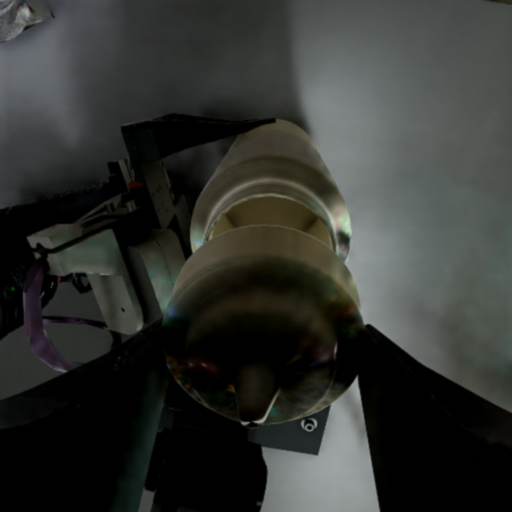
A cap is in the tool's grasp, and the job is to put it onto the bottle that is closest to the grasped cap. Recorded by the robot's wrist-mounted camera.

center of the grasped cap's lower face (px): (265, 308)
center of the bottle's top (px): (269, 259)
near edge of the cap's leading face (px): (268, 223)
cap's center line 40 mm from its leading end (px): (259, 398)
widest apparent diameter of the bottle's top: 136 px
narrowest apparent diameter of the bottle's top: 127 px
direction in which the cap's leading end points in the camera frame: [0.05, -0.46, 0.89]
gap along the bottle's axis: 35.0 mm
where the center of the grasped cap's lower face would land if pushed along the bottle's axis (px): (267, 267)
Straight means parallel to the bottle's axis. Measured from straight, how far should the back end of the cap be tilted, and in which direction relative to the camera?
7°, toward the camera
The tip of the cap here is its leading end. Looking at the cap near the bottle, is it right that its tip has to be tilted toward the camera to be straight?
No
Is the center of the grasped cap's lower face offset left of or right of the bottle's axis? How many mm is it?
left, 0.8 mm
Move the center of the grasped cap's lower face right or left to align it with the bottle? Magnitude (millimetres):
right, 0.8 mm
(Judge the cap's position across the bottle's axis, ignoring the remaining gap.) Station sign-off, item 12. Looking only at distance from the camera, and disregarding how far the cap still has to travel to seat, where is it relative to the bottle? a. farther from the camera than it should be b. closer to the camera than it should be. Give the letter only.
a
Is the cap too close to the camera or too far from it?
Too far
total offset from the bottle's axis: 3.5 mm
